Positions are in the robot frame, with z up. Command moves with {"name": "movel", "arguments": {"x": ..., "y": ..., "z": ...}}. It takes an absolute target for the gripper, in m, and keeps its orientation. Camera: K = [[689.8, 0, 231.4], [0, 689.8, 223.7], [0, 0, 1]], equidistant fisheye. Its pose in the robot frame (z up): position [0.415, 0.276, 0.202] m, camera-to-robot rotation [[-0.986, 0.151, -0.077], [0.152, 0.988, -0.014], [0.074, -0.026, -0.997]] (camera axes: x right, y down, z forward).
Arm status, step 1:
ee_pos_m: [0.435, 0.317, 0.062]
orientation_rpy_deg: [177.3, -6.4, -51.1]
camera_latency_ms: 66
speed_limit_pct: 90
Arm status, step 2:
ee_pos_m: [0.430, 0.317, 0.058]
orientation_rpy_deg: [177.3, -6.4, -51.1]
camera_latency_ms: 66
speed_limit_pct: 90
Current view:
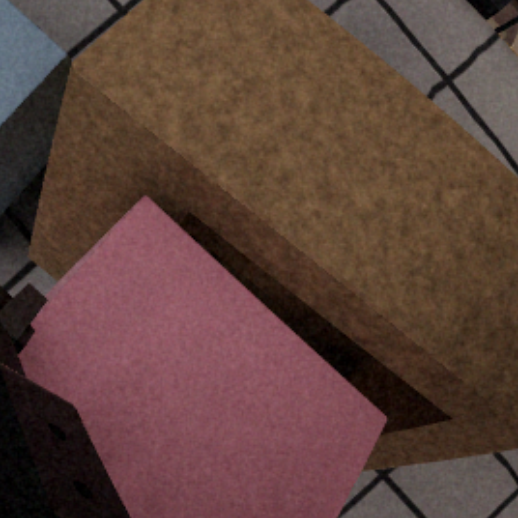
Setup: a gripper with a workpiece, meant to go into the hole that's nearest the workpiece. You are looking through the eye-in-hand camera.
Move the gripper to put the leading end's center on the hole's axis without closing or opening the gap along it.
{"name": "movel", "arguments": {"x": 0.420, "y": 0.325, "z": 0.062}}
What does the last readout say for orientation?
[177.3, -6.4, -51.1]
